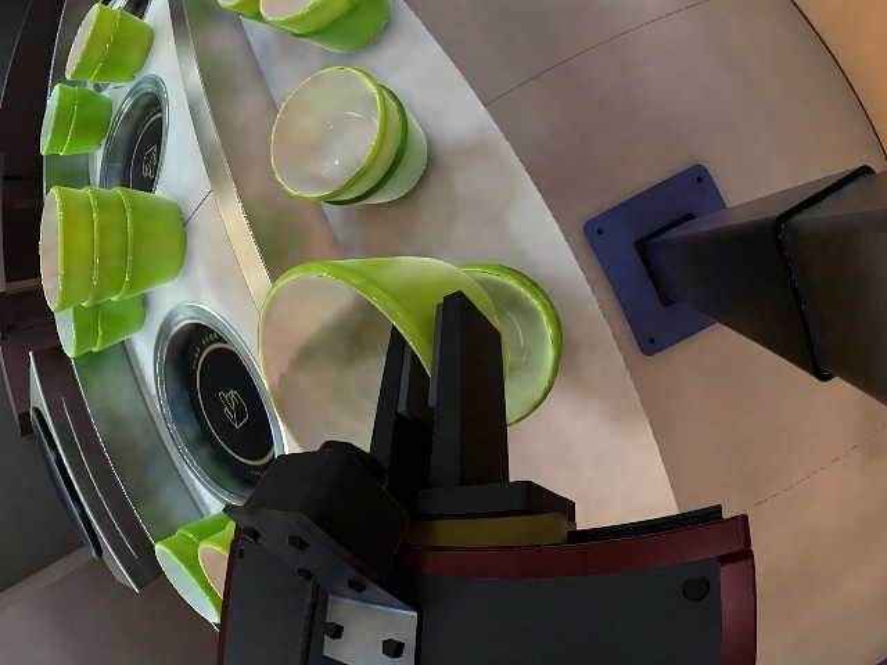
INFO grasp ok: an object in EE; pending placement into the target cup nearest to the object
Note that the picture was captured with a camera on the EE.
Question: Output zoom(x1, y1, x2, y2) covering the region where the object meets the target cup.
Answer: zoom(290, 130, 610, 450)
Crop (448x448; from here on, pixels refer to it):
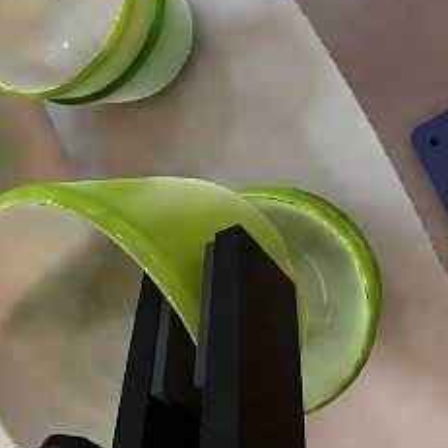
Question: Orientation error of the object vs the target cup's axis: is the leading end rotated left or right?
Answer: right
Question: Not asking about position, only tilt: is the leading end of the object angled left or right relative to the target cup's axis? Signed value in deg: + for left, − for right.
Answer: -11
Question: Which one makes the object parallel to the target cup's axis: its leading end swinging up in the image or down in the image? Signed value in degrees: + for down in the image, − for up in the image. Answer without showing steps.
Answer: 10
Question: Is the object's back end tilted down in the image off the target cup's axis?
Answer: yes
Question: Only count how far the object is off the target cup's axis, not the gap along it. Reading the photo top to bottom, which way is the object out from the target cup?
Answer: Toward the top
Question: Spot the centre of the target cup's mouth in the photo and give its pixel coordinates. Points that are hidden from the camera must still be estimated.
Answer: x=253, y=312
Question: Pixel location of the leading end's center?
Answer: x=195, y=297
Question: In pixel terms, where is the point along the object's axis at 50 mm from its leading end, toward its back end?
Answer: x=108, y=354
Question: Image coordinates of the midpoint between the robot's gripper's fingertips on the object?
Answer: x=222, y=275
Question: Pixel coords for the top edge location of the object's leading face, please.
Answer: x=183, y=177
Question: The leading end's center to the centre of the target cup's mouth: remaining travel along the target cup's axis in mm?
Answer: 43.7 mm
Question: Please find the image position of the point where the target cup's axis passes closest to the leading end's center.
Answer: x=220, y=339
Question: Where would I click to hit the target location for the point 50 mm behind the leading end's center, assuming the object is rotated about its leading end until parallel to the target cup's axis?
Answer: x=130, y=333
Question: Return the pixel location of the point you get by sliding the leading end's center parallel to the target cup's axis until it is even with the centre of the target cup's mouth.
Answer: x=232, y=276
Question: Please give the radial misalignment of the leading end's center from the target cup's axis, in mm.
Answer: 18.5 mm
